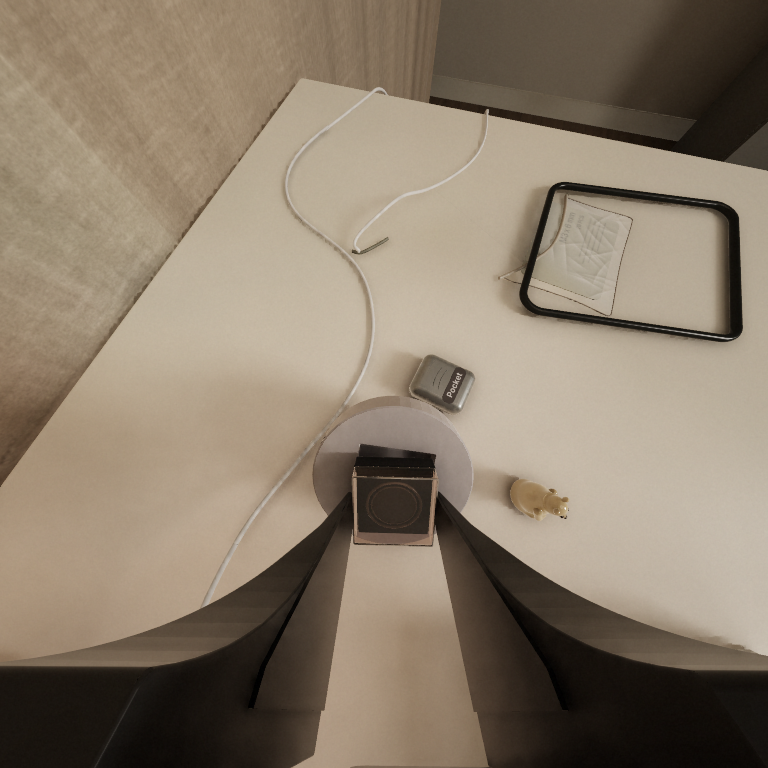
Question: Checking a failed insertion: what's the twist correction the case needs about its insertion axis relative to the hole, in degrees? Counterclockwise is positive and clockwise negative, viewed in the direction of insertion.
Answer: -8°
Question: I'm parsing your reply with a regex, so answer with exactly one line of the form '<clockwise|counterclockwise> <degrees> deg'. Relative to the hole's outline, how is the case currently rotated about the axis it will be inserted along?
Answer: counterclockwise 8 deg
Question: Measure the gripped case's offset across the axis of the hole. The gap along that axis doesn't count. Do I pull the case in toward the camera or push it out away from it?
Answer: Pull it in toward the camera, 2.2 mm.
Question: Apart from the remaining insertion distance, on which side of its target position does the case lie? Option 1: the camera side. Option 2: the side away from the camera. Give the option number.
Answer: 2
